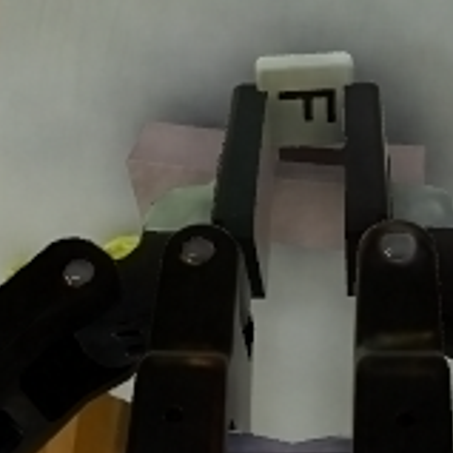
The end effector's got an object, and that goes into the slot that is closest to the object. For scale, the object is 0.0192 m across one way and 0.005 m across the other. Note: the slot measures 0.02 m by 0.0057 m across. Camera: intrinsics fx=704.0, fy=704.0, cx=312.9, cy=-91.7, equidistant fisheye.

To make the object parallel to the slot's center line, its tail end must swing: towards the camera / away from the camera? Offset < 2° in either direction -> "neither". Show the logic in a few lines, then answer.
Leading end at x=307, y=141
10 mm back along its center line: x=305, y=100
If it were straight, that would be at x=305, y=104
The difference has a component of 4.4 px away from the camera
At about 3.01 px/mm, that's 4.4 / 3.01 = 1.5 mm
Its tail end leans asin(1.5 / 10) = 9° that way, so its leading end points towards the camera
Answer: towards

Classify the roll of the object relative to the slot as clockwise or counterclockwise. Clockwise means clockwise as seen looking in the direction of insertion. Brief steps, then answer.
Across its leading end, its midline runs from x=260, y=144 to x=353, y=138
Matched to the slot, that would run from x=262, y=138 to x=353, y=144
So it's rolled about 14° counterclockwise
Answer: counterclockwise

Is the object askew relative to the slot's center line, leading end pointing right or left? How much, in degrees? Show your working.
Leading end at x=307, y=141
10 mm back along its center line: x=305, y=100
If it were straight, that would be at x=305, y=104
The difference has a component of 0.5 px right
At about 5.01 px/mm, that's 0.5 / 5.01 = 0.1 mm
Its tail end leans asin(0.1 / 10) = 1° that way, so its leading end points left
Answer: left, 1°

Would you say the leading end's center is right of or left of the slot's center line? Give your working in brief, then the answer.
Leading end at x=307, y=141, slot at x=319, y=155
Gap along the axis ≈ 9.4 mm
Pushed straight in, it lands at x=308, y=174
Its miss has a component of 11.1 px left
Scale that way ≈ 4.6 px/mm
Offset = 11.1 / 4.6 = 2.4 mm
Answer: left

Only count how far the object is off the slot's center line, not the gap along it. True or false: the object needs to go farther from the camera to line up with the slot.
True
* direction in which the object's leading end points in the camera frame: [0.03, 0.97, 0.23]
